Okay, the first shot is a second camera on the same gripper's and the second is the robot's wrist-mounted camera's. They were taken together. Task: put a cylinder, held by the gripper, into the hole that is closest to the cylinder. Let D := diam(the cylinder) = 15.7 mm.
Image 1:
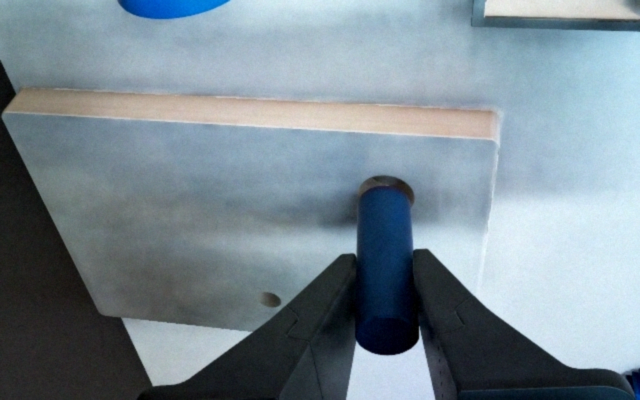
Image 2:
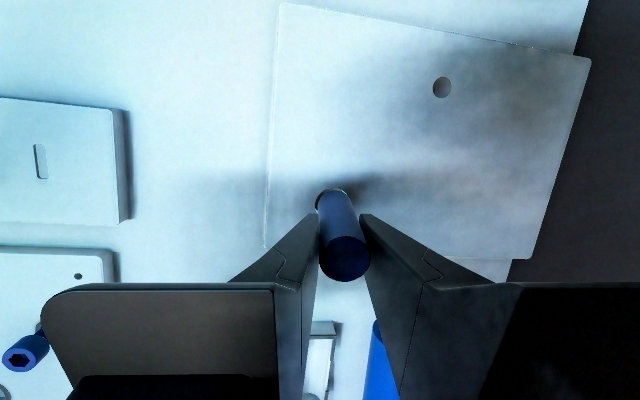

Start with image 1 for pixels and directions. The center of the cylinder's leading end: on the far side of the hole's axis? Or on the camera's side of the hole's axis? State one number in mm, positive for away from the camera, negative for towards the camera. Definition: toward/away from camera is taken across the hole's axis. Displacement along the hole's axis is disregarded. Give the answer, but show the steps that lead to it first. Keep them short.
Image 1: leading end at (383, 204), hole at (385, 196)
Image 2: leading end at (334, 206), hole at (332, 205)
Let g be the gap along the axis, d the offset away from image 1's camera, and s the offset to the right in image 1
s ≈ -0.2 mm
In image 1 it looks 2.5 mm out along the axis: 0.71 g + 0.71 d = 2.5
In image 2 it looks 0.9 mm out along the axis: 0.33 g - 0.63 d - 0.7 s = 0.9
Solving: g = 3.1 mm, d = 0.4 mm
=> 0.4
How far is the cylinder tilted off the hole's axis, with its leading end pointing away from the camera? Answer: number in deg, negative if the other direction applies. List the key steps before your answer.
If it were straight, the cylinder would be seen about 46° from end-on
It's seen about 41° from end-on
Its back end leans 46 - 41 = 5° towards the camera, so its leading end points away from the camera
=> 5
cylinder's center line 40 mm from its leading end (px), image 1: (386, 308)
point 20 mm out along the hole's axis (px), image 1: (377, 246)
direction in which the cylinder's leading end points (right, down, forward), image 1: [0.05, -0.65, 0.75]
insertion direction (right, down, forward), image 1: [0.18, -0.70, 0.69]
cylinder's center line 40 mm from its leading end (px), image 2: (342, 246)
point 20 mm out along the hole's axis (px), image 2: (342, 218)
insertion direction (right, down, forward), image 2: [-0.15, -0.25, 0.96]
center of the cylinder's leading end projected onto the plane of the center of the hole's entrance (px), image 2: (333, 204)
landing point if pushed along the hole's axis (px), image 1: (384, 197)
